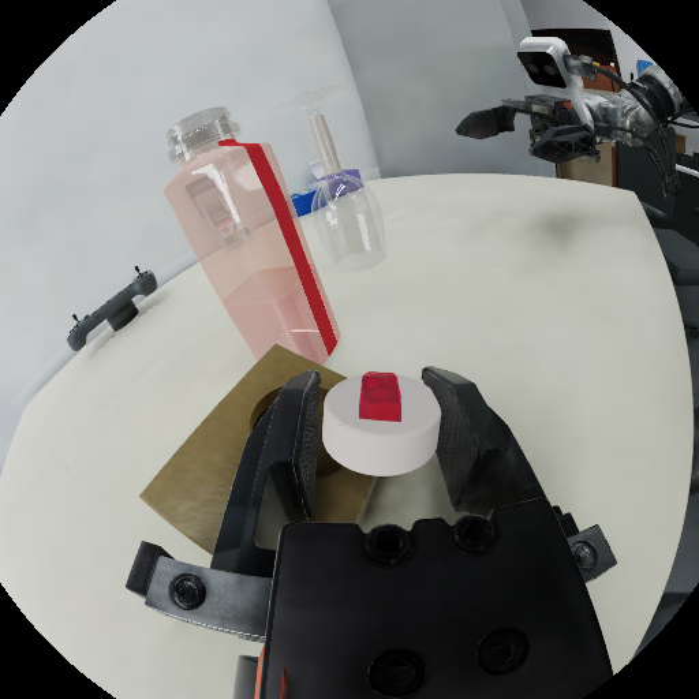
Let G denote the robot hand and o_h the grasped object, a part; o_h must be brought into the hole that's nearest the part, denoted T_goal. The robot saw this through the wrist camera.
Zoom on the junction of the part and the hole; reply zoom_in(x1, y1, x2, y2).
zoom_in(190, 230, 610, 650)
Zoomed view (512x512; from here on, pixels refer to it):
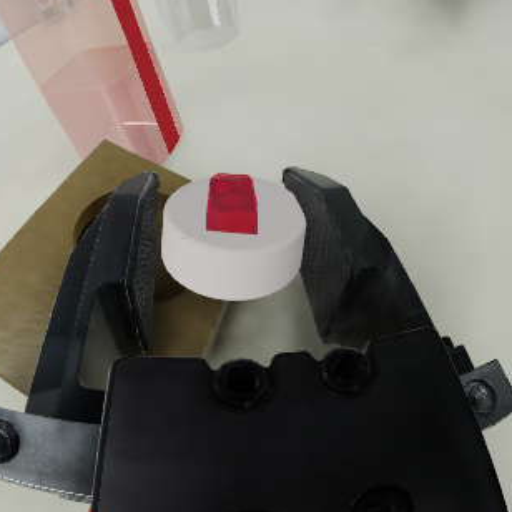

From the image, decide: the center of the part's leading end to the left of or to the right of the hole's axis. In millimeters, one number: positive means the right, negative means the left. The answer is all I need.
26.0

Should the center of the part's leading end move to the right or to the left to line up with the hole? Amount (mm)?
26.0 mm left

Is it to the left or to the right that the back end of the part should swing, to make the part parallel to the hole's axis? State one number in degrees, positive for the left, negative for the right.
-17

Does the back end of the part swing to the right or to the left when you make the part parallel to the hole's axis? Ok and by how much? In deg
17° right

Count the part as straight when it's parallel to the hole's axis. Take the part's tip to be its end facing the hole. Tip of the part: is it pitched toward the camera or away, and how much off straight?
Toward, 16°

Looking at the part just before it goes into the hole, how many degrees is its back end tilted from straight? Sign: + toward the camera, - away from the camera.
-16°
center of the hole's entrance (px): (140, 240)
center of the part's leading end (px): (232, 249)
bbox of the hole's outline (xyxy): [72, 188, 206, 304]
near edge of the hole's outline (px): (112, 297)
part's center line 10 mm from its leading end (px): (235, 220)
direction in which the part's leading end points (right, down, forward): [0.00, 0.92, 0.39]
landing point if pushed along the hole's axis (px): (222, 264)
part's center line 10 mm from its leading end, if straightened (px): (243, 230)
